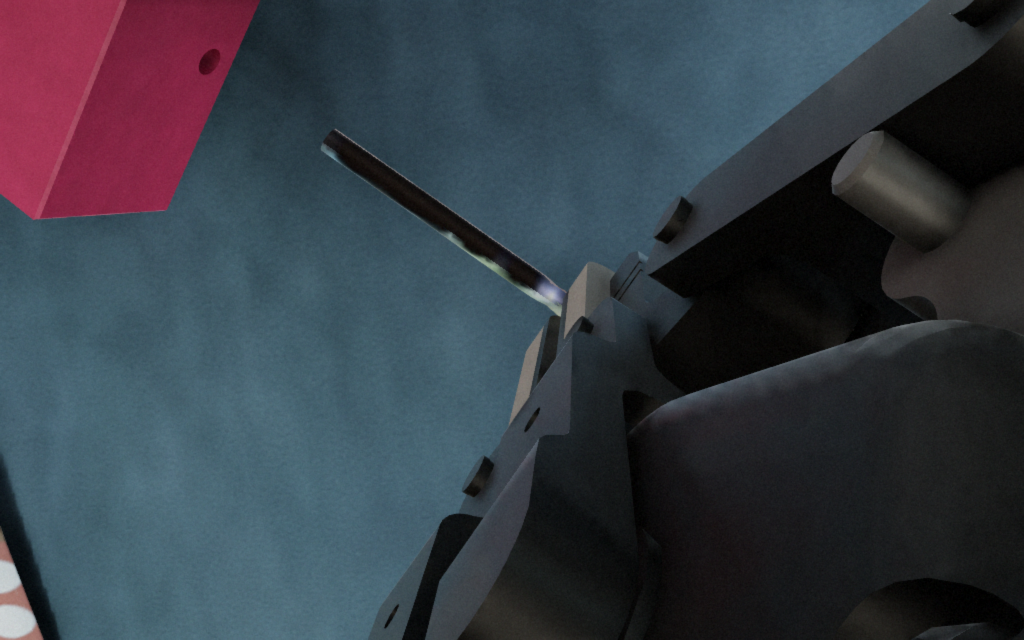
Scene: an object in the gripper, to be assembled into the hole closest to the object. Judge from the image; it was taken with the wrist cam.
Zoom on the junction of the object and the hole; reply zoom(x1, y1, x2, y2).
zoom(80, 0, 440, 360)
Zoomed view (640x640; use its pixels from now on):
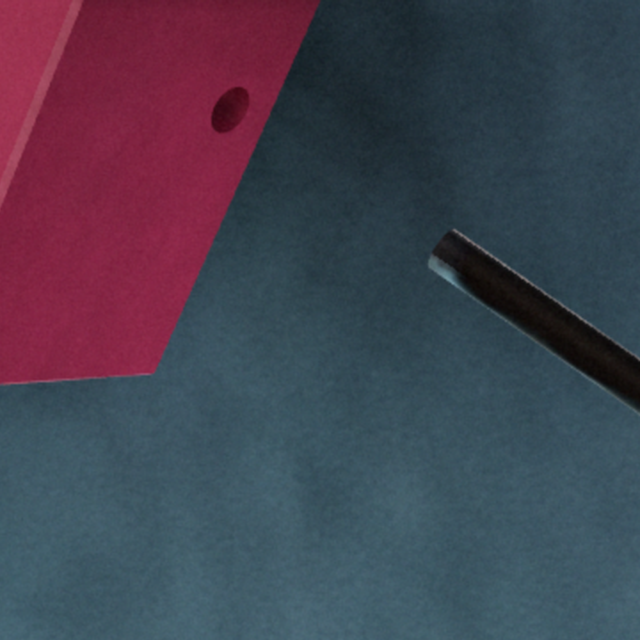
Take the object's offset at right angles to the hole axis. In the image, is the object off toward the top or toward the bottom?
Top
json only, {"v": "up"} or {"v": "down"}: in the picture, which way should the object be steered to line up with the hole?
{"v": "down"}
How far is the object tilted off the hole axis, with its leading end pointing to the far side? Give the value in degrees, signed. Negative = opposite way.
-11
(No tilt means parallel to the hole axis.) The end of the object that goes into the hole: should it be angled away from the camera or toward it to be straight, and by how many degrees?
Away from the camera, 11°
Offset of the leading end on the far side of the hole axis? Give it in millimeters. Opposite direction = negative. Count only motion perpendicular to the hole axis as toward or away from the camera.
-3.3
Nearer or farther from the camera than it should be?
nearer
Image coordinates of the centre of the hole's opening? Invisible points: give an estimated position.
(230, 110)
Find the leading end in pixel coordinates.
(442, 248)
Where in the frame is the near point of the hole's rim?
(217, 101)
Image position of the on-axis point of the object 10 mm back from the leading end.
(534, 312)
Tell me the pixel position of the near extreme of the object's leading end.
(436, 244)
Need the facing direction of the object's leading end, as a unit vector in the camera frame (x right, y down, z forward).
[-0.82, -0.57, 0.04]
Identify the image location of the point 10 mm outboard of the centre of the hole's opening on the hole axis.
(308, 165)
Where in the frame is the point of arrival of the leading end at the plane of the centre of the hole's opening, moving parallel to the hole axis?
(217, 90)
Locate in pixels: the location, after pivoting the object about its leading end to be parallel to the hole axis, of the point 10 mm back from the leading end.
(528, 308)
